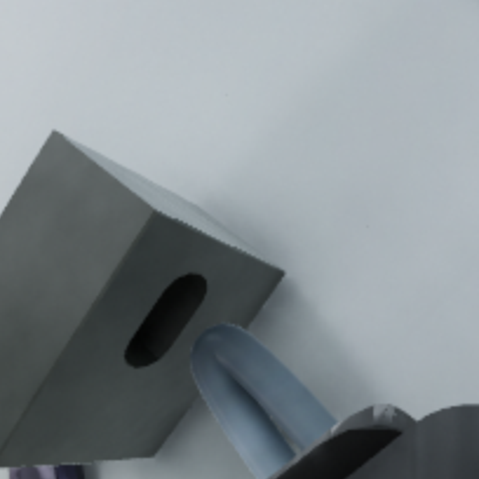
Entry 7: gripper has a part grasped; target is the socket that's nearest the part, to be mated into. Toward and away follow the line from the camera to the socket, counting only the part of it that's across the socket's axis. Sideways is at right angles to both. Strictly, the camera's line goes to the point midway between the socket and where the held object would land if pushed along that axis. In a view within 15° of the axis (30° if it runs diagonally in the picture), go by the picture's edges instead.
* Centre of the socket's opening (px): (166, 322)
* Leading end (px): (203, 332)
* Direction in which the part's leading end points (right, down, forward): [-0.59, -0.72, 0.38]
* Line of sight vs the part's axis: 72.8°
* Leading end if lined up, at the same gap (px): (191, 344)
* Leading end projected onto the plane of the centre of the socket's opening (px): (178, 310)
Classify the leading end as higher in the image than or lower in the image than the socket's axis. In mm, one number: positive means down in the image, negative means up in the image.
-3
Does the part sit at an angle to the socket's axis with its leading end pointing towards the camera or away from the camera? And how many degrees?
9.4° towards
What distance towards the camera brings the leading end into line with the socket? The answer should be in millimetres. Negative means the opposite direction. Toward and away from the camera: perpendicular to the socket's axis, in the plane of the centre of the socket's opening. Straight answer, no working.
0
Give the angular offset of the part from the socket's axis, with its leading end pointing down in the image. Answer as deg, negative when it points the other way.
-9.8
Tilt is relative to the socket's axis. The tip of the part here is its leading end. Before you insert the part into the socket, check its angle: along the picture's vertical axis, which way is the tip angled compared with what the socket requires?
Up
